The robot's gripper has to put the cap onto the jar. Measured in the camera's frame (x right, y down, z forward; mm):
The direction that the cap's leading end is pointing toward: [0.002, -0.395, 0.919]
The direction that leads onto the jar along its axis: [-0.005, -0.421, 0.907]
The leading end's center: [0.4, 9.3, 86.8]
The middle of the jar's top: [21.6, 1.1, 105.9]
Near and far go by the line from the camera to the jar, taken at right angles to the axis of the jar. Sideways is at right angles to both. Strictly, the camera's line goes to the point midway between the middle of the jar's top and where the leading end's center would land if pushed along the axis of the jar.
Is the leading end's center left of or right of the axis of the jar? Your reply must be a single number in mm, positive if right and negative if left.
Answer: -20.5
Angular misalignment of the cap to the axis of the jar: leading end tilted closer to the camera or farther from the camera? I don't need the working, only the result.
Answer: farther
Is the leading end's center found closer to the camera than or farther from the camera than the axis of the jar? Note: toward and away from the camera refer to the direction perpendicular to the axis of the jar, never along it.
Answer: closer
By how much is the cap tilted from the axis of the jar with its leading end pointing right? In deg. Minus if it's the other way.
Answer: 0
